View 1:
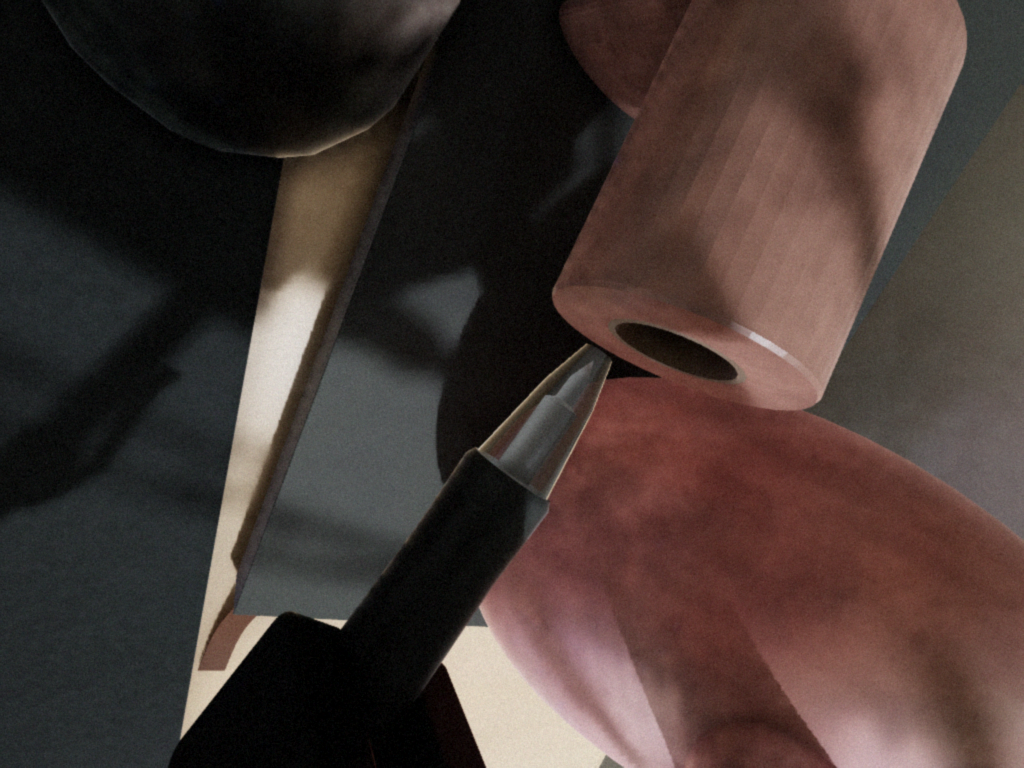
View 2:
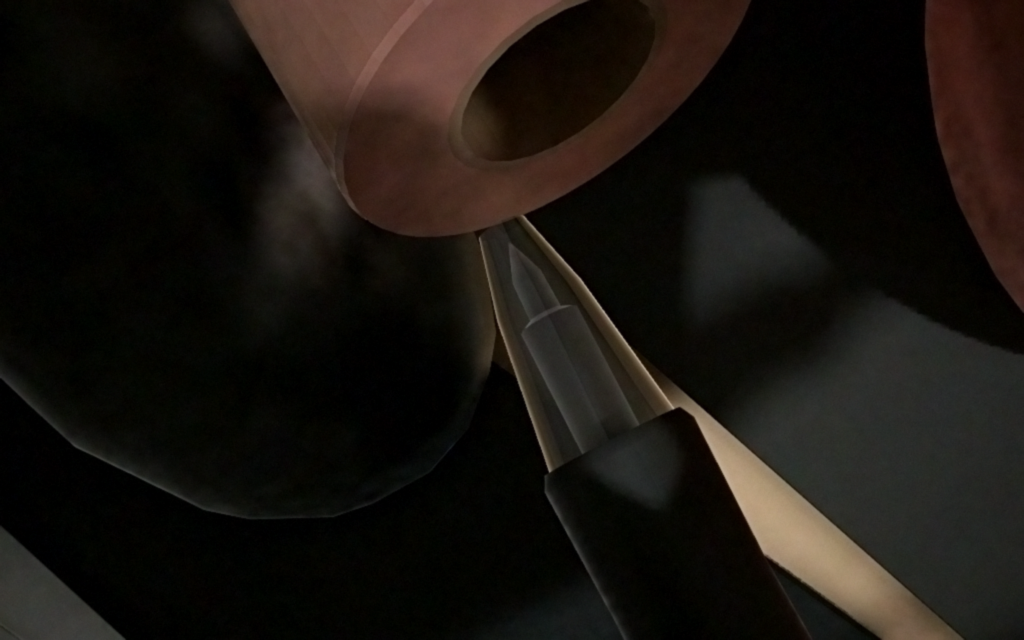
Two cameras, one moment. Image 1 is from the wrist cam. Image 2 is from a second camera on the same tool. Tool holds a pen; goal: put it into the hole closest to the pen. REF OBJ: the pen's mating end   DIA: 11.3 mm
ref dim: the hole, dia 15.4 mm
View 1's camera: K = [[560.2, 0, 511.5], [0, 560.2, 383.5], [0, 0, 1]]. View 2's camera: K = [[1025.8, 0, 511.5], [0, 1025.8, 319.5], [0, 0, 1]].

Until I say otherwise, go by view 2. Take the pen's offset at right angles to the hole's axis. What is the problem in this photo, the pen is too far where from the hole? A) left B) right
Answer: A

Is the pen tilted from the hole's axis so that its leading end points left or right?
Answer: Right

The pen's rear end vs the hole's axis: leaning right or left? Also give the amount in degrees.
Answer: Left, 6°

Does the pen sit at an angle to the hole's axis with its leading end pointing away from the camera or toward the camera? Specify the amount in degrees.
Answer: Toward, 8°

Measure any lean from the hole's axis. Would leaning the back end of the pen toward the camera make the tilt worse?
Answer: No

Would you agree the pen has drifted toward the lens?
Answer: No

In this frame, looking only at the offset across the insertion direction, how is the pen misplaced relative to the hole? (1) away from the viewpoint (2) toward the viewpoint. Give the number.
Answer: 1
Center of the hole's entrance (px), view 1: (674, 352)
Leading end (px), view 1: (598, 352)
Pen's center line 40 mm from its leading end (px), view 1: (390, 644)
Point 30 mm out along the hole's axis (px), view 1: (570, 580)
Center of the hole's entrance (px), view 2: (559, 84)
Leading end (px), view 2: (501, 228)
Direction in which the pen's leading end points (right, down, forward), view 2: [-0.44, -0.88, 0.18]
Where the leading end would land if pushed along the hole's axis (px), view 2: (468, 176)
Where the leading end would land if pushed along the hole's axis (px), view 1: (616, 315)
